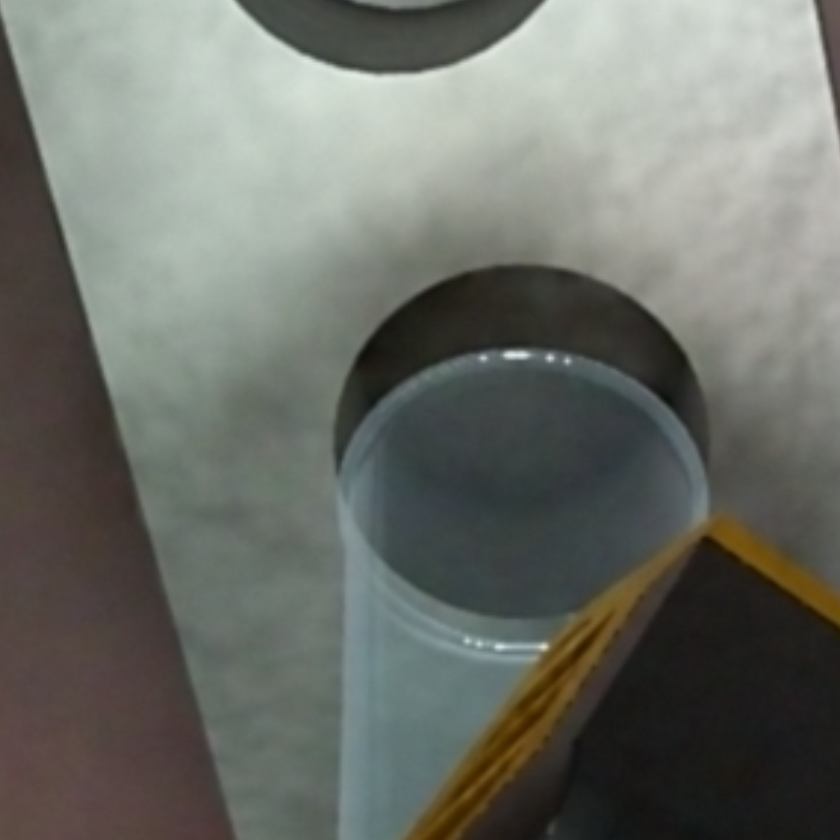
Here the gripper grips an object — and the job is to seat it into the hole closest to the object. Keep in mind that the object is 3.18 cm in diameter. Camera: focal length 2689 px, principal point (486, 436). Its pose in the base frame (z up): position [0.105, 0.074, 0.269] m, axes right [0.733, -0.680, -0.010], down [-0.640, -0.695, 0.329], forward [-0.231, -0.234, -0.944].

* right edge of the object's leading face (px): (708, 505)
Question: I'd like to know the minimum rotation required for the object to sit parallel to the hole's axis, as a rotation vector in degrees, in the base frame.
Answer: [-9, 10, 0]
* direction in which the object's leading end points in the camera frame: [0.03, -0.55, 0.84]
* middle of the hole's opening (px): (521, 445)
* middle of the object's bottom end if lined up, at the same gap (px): (521, 505)
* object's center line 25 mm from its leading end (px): (515, 684)
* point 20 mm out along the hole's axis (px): (522, 524)
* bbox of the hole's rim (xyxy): [333, 263, 710, 619]
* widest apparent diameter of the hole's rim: 377 px
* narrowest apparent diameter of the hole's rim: 354 px
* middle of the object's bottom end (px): (522, 503)
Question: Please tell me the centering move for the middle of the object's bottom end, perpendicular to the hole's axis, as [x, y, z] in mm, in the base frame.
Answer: [-0.2, -0.1, 0.0]
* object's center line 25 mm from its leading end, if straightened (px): (523, 617)
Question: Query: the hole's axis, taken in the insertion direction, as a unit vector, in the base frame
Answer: [0.00, 0.00, -1.00]
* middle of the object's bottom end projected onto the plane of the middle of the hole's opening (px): (522, 443)
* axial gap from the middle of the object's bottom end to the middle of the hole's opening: 15.5 mm
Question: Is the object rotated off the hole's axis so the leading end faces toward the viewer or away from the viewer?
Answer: toward
